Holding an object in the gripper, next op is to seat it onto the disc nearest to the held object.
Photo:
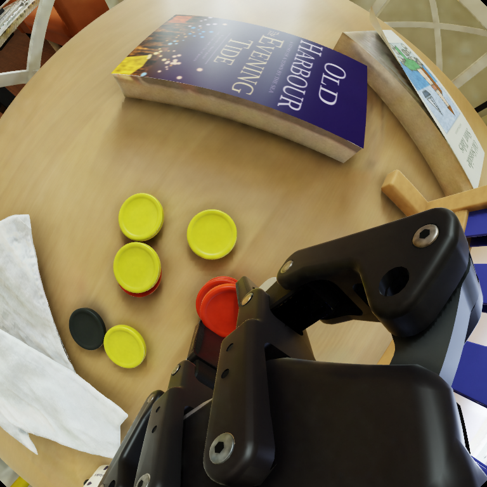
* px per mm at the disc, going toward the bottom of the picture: 1.6
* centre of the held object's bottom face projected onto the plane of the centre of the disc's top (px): (228, 306)
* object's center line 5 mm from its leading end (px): (229, 313)
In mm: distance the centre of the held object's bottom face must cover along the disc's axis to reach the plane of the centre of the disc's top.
Hard to tell from nearly end-on: about 6 to 22 mm. A side view would help.
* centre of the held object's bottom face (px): (228, 309)
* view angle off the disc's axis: 12°
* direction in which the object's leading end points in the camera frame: [-0.08, -0.12, 0.99]
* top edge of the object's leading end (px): (228, 283)
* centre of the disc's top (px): (221, 305)
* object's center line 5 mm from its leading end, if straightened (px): (229, 311)
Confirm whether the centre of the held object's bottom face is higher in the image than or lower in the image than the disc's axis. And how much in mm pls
1 mm lower
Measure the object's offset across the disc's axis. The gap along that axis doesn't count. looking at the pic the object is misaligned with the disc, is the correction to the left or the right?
to the left
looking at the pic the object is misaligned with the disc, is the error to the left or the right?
to the right
